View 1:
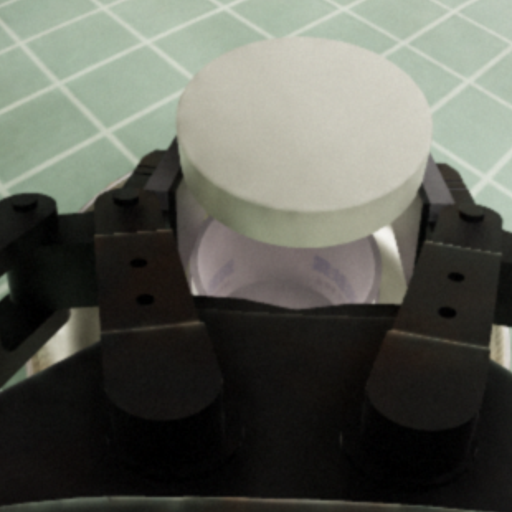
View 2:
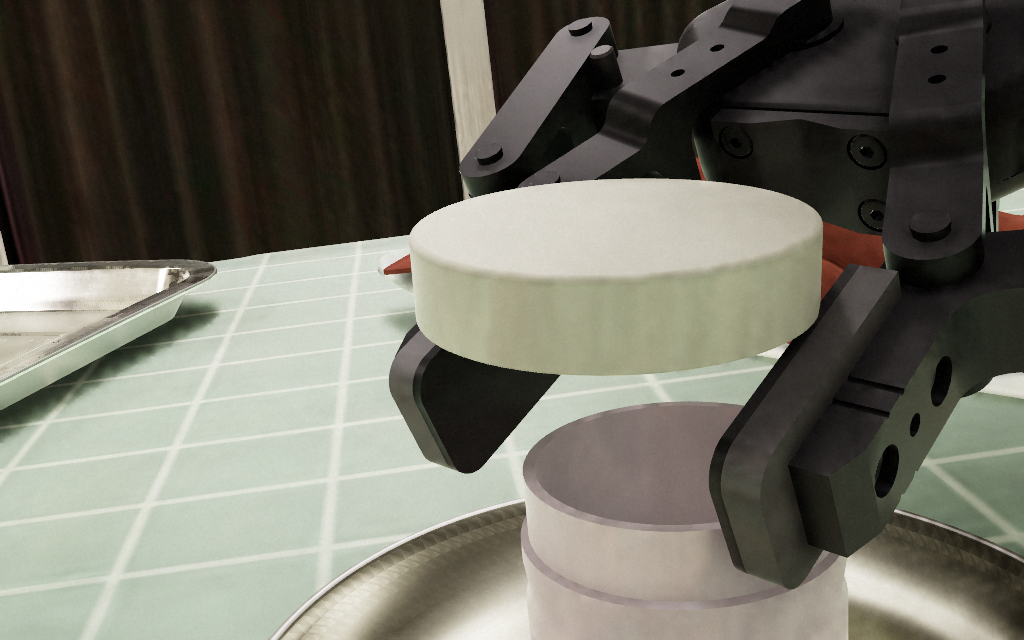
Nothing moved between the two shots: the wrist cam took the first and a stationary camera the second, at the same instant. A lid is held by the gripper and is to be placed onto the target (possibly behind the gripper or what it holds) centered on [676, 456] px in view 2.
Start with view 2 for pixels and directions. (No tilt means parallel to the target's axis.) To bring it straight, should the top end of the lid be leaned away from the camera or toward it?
Lean it 2 degrees away from the camera.

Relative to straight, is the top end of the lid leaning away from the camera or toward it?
It leans 2 degrees toward the camera.

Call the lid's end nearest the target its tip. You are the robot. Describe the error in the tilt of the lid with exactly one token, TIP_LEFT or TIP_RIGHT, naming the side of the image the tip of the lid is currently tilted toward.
TIP_LEFT

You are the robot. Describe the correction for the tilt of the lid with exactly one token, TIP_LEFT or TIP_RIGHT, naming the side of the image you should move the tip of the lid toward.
TIP_RIGHT

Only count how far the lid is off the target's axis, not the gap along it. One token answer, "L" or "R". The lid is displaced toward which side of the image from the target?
L

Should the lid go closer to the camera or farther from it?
Farther
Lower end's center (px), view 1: [303, 149]
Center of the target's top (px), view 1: [286, 258]
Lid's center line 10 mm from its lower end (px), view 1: [304, 114]
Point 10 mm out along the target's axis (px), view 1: [290, 232]
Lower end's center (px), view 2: [614, 303]
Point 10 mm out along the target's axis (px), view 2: [672, 391]
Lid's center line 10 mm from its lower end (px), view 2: [612, 229]
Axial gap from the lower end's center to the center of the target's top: 26.0 mm
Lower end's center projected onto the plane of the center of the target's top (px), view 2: [628, 481]
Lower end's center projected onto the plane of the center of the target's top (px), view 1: [293, 224]

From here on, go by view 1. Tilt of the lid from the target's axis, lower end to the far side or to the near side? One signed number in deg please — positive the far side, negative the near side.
0

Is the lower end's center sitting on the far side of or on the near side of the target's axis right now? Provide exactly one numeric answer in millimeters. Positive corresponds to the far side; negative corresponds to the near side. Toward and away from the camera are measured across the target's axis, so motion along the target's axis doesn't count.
+10.4

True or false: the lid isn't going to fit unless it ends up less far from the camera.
True

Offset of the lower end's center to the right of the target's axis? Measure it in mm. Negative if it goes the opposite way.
+0.5
